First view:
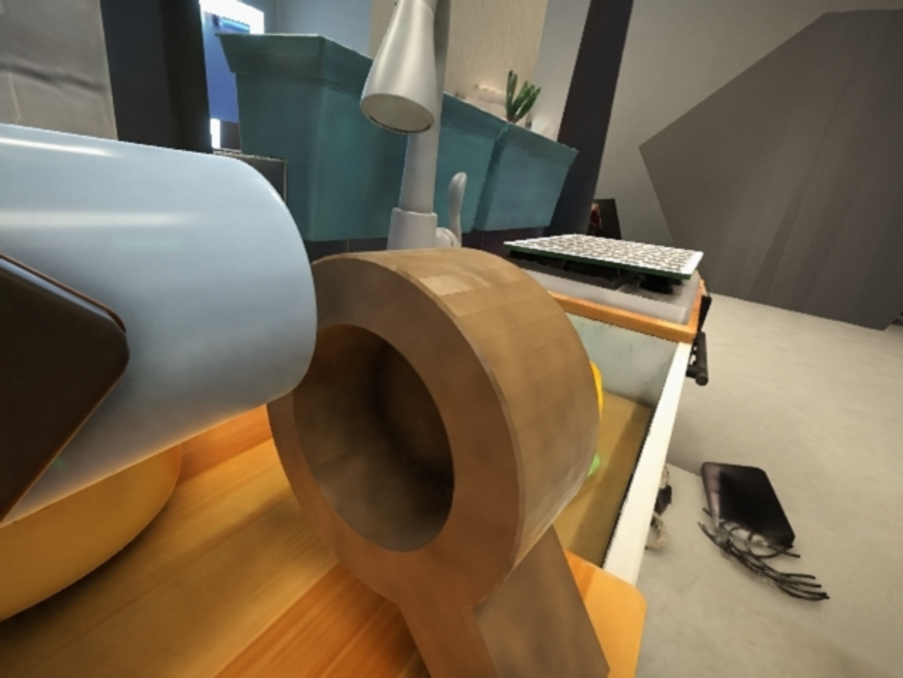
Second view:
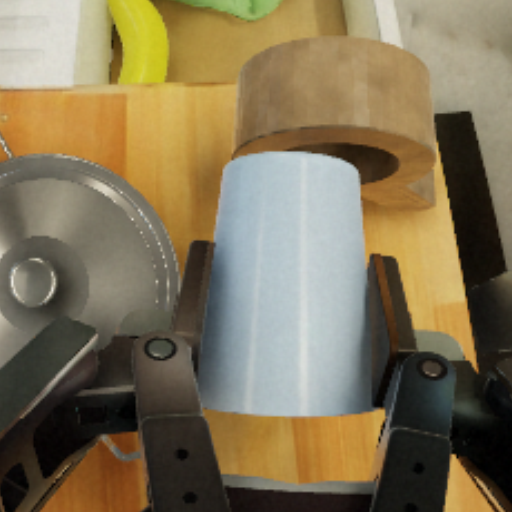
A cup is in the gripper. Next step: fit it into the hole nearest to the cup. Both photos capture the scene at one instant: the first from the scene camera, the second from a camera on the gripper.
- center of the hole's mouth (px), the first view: [360, 439]
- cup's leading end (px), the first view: [249, 283]
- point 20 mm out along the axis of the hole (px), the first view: [257, 490]
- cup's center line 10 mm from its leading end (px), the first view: [183, 293]
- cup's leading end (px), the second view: [291, 170]
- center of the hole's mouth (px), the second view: [334, 167]
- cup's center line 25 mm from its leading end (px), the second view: [288, 258]
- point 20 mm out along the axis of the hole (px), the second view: [334, 225]
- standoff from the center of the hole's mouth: 11.4 mm
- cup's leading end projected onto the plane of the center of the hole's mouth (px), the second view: [292, 133]
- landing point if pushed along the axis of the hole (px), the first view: [310, 277]

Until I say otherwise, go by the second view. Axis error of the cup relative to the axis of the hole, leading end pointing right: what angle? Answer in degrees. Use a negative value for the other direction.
0

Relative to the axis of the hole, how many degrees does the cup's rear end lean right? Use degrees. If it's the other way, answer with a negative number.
0

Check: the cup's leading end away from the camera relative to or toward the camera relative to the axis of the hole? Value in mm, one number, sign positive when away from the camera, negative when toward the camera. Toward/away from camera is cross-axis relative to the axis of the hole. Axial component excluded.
-28.5

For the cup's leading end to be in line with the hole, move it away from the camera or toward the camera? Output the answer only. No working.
away

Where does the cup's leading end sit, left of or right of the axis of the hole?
left

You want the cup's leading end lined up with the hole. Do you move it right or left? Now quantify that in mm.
right, 13.1 mm

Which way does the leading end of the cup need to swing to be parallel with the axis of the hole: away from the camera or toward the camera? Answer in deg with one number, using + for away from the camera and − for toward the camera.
3

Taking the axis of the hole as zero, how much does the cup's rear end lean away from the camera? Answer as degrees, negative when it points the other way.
3

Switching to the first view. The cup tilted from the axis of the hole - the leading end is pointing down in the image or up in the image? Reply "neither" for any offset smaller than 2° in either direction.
up

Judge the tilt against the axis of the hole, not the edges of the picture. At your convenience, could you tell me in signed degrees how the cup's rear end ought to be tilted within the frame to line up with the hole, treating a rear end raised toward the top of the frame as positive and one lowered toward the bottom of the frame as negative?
+2°
